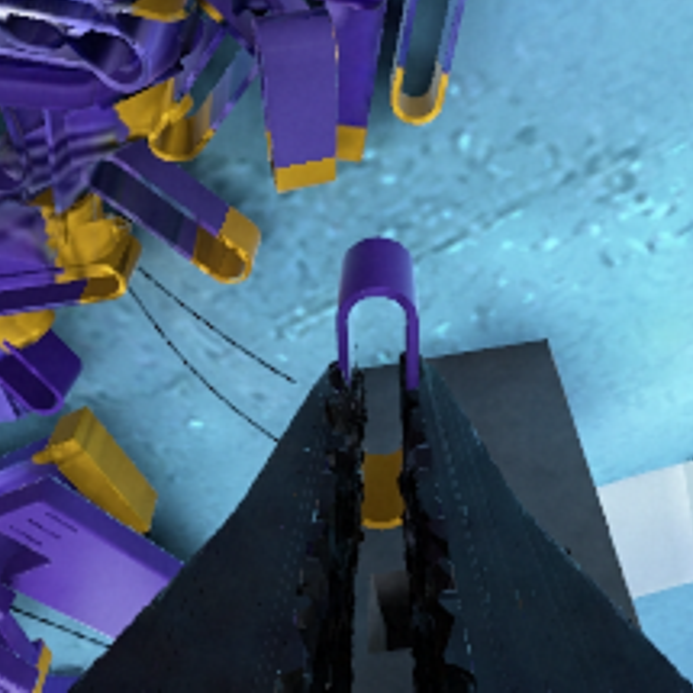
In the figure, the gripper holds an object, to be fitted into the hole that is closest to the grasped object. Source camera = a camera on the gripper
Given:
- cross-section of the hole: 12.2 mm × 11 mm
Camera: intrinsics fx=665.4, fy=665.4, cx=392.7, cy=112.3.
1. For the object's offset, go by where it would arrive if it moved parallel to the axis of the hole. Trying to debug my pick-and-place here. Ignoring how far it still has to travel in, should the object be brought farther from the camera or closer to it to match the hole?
Farther

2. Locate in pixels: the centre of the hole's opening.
[401, 607]

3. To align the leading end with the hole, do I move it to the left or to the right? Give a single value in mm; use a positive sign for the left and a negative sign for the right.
2.1

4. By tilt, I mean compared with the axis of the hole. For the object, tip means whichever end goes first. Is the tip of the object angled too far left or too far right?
Too far left

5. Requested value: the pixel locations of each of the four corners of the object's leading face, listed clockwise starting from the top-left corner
[359, 461], [404, 460], [406, 529], [356, 530]

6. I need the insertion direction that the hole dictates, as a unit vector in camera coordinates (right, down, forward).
[0.19, 0.91, 0.38]

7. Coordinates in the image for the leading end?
[381, 493]

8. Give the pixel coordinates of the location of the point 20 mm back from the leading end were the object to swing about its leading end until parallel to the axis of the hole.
[352, 390]

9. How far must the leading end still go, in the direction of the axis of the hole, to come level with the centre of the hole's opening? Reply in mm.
31.0 mm

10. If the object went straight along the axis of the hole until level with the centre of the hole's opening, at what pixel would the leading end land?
[419, 625]

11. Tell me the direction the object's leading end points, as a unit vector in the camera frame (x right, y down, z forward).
[0.01, 0.93, 0.37]
